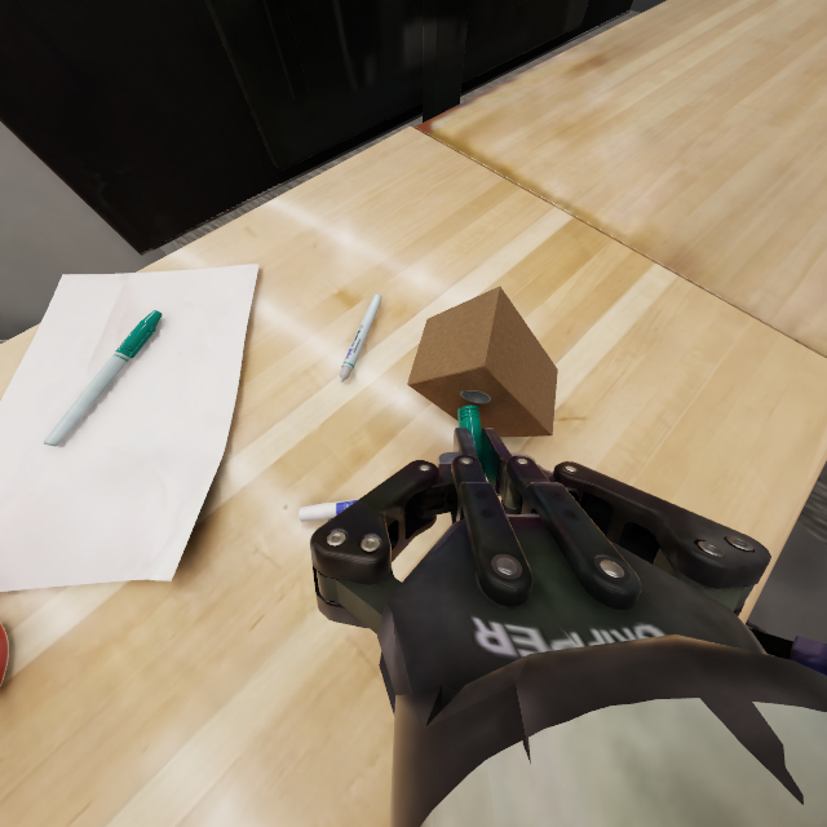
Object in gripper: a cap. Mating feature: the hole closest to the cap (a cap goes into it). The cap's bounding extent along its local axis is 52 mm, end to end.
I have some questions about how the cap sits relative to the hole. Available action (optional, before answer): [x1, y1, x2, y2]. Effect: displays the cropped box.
[410, 340, 540, 470]
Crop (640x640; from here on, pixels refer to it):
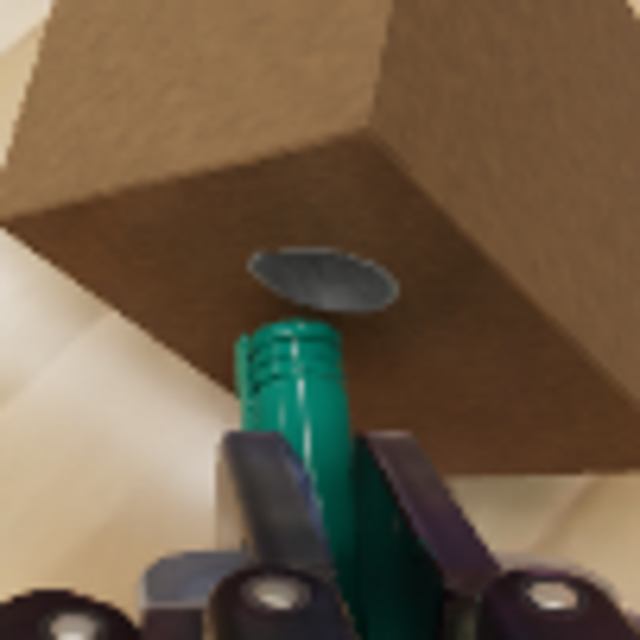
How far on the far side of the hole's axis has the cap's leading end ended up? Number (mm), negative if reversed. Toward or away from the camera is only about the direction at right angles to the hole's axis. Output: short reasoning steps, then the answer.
Leading end at (286, 339), hole at (321, 279)
Gap along the axis ≈ 4.6 mm
Pushed straight in, it lands at (293, 307)
Its miss has a component of 32.2 px further from the camera
Scale that way ≈ 3.53 px/mm
Offset = 32.2 / 3.53 = 9.1 mm
Answer: +9.1
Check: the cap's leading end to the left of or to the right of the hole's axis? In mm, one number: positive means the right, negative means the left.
-2.7
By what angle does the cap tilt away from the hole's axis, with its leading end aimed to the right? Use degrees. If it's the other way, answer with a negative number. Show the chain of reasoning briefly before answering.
Leading end at (286, 339)
10 mm back along its center line: (294, 410)
If it were straight, that would be at (272, 409)
The difference has a component of 22.2 px to the right
At about 8.08 px/mm, that's 22.2 / 8.08 = 2.7 mm
Its tail end leans asin(2.7 / 10) = 16° that way, so its leading end points to the left
Answer: -16
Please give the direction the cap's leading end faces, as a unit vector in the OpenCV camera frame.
[-0.02, -0.91, 0.42]
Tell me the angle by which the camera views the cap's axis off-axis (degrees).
65
